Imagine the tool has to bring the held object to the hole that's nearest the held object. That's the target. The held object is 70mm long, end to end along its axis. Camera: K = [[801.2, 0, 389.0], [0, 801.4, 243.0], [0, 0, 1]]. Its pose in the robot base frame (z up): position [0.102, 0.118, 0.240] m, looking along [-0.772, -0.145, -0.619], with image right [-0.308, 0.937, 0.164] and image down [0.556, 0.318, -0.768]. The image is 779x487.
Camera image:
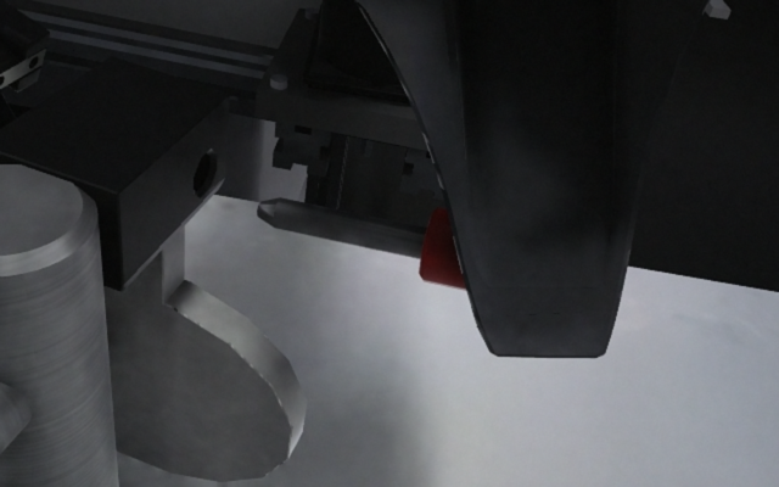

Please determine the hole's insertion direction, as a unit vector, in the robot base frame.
[0.00, -1.00, 0.00]
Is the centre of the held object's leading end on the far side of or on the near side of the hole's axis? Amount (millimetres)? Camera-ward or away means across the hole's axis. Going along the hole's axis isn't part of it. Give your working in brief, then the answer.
Leading end at (259, 209), hole at (203, 173)
Gap along the axis ≈ 9.5 mm
Pushed straight in, it lands at (215, 194)
Its miss has a component of 18.4 px to the far side
Scale that way ≈ 1.94 px/mm
Offset = 18.4 / 1.94 = 9.5 mm
Final answer: 9.5 mm to the far side
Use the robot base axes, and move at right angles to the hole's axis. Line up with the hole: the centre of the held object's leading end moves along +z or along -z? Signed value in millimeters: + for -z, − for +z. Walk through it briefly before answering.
Move toward the bottom of the picture ≈ -3.2 mm, along [0.63, 0.00, -0.78]
Move to the far side ≈ -9.5 mm, along [-0.78, 0.00, -0.63]
z: -3.2 × -0.78 + -9.5 × -0.63 = 8.5 mm
Final answer: -8.5
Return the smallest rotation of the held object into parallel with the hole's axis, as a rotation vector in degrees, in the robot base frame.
[-5, 0, -5]
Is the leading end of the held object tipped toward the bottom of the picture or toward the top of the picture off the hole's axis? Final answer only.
Down
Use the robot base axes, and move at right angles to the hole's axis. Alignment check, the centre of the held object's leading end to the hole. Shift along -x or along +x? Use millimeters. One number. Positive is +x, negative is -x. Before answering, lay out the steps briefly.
Move toward the bottom of the picture ≈ -3.2 mm, along [0.63, 0.00, -0.78]
Move to the far side ≈ -9.5 mm, along [-0.78, 0.00, -0.63]
x: -3.2 × 0.63 + -9.5 × -0.78 = 5.4 mm
Final answer: 5.4
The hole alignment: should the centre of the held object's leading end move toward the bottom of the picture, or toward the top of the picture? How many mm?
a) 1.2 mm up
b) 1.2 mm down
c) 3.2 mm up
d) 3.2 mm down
c
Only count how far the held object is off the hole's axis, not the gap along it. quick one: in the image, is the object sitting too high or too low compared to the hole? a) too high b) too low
b
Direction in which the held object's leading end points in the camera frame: [-0.97, -0.20, 0.13]
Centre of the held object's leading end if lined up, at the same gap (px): (249, 188)
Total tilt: 7 deg
